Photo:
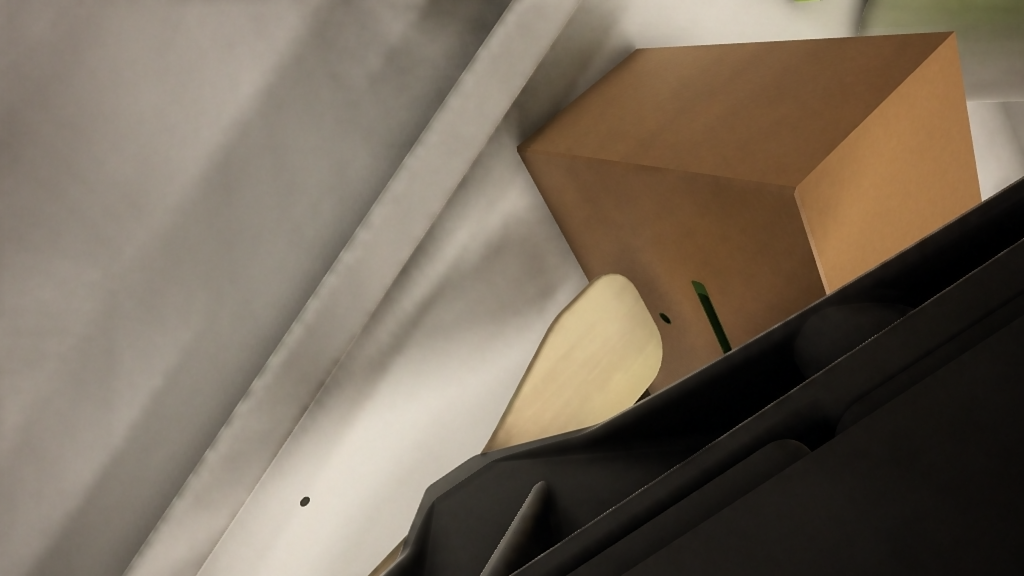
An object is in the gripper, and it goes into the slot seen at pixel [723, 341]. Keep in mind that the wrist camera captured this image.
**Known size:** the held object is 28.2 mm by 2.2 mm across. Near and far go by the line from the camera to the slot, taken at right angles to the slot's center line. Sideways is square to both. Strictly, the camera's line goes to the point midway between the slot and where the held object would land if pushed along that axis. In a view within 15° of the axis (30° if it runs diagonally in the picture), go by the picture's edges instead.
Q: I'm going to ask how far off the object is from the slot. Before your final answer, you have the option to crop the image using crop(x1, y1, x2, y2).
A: crop(430, 110, 820, 500)
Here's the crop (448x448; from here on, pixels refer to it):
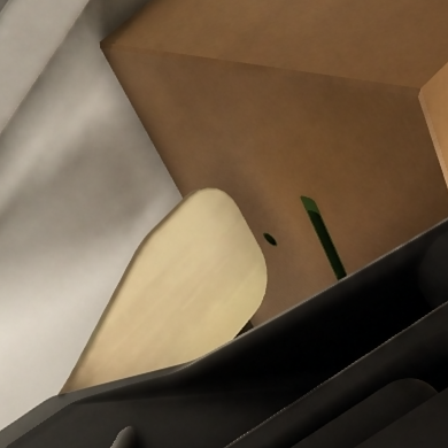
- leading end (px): [246, 227]
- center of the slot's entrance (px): [337, 265]
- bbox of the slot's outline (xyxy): [306, 208, 365, 318]
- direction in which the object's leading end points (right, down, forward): [0.64, -0.58, 0.51]
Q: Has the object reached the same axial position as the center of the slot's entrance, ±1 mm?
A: no
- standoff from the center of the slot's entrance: 6 mm
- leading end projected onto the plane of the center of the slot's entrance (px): [267, 207]
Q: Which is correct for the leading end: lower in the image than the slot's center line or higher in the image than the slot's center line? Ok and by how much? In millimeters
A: higher, 17 mm
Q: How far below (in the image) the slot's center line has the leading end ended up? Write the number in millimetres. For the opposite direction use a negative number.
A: -17
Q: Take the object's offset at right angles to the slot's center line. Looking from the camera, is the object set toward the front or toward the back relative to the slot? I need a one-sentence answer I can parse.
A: It is set toward the back.
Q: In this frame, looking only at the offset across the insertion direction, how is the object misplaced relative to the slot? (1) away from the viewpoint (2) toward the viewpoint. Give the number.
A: 1
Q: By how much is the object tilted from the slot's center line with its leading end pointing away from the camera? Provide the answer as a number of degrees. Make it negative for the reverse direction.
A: 14
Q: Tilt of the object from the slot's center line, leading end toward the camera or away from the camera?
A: away
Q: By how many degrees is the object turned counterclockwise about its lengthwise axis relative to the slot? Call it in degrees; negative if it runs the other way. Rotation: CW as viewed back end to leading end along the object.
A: 11
